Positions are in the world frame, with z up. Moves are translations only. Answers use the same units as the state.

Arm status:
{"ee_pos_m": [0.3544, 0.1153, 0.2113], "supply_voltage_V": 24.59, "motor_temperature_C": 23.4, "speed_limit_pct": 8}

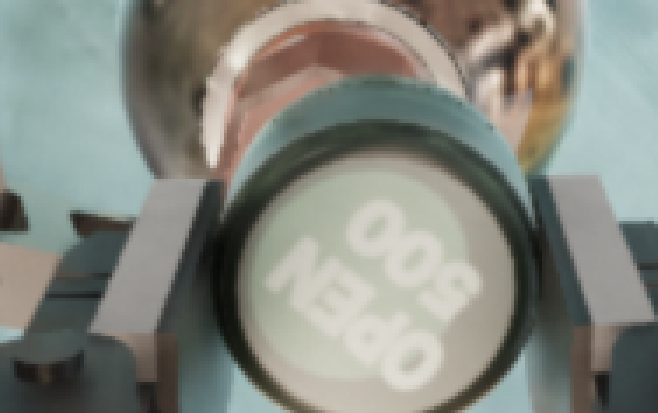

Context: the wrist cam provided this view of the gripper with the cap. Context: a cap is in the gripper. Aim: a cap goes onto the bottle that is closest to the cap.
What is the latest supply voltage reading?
24.59 V
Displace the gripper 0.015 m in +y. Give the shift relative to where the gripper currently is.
[0.0000, 0.0150, 0.0000]
